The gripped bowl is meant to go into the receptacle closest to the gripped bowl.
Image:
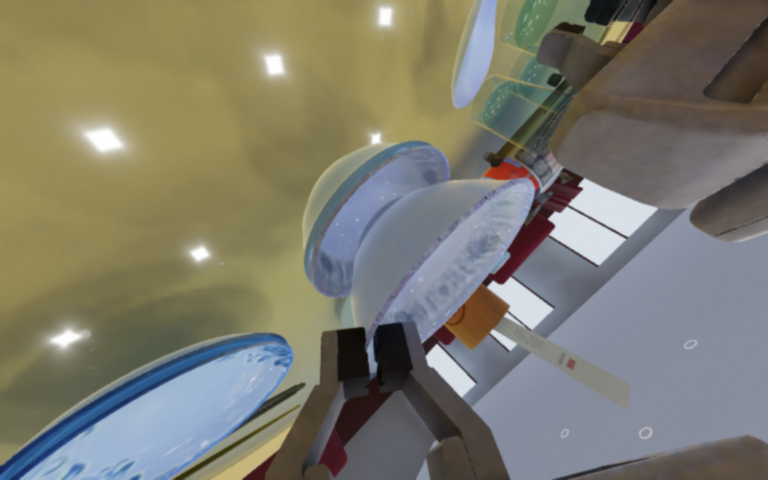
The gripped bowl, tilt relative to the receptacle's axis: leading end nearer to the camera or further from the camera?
further
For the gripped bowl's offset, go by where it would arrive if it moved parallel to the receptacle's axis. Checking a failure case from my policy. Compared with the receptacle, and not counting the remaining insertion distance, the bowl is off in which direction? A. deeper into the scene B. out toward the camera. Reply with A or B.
B
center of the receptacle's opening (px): (390, 232)
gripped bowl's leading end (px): (392, 232)
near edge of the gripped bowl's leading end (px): (372, 216)
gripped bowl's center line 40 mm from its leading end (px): (443, 277)
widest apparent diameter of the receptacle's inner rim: 178 px
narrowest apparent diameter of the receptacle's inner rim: 79 px
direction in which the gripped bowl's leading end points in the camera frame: [-0.63, -0.58, 0.51]
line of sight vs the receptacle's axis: 65°
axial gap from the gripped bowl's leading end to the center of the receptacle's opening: 5.9 mm
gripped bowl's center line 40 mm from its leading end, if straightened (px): (444, 278)
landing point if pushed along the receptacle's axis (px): (385, 227)
